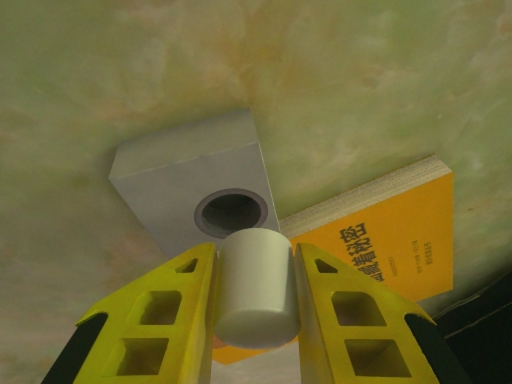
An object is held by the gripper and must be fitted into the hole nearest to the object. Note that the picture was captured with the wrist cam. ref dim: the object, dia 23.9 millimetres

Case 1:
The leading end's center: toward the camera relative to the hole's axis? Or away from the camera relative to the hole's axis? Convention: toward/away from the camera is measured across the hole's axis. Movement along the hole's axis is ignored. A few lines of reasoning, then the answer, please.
Leading end at (256, 252), hole at (231, 215)
Gap along the axis ≈ 29.6 mm
Pushed straight in, it lands at (244, 191)
Its miss has a component of 22.0 px toward the camera
Scale that way ≈ 1.7 px/mm
Offset = 22.0 / 1.7 = 12.9 mm
Final answer: toward
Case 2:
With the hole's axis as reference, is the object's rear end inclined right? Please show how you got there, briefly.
Leading end at (256, 252)
20 mm back along its center line: (256, 310)
If it were straight, that would be at (266, 311)
The difference has a component of 10.3 px left
At about 3.58 px/mm, that's 10.3 / 3.58 = 2.9 mm
Its rear end leans asin(2.9 / 20) = 8° that way, so its leading end points right
Final answer: no
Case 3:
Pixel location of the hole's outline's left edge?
(201, 220)
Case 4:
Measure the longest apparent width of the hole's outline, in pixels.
60
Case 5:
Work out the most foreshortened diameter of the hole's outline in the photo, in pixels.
41
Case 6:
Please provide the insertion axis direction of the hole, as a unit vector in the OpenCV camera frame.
[-0.15, -0.68, 0.72]
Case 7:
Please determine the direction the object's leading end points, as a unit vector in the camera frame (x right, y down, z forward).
[0.00, -0.66, 0.75]
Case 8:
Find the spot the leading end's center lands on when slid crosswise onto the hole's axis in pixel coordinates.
(239, 277)
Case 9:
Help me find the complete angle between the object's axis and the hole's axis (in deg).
9
